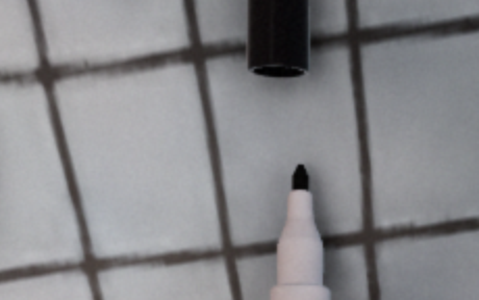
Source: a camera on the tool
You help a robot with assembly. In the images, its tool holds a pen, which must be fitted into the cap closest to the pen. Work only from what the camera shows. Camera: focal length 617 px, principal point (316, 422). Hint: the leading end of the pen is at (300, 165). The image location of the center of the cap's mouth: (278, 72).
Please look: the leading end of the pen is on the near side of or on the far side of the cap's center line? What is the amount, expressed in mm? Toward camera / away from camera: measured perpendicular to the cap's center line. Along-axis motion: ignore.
Unclear from this view: probably between 6.0 mm to the near side and 5.0 mm to the far side. I'd look again from closer, or from another side.
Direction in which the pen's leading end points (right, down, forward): [0.00, -1.00, -0.02]
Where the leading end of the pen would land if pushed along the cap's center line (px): (301, 74)
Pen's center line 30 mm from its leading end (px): (300, 284)
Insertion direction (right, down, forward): [0.02, -0.94, -0.34]
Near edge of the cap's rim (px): (278, 66)
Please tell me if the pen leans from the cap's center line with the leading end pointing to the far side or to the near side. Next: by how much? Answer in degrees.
Far side, 19 deg
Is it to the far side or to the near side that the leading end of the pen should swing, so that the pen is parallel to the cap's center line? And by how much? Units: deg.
Near side, 19 deg
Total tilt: 19 deg
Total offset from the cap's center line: 5.8 mm
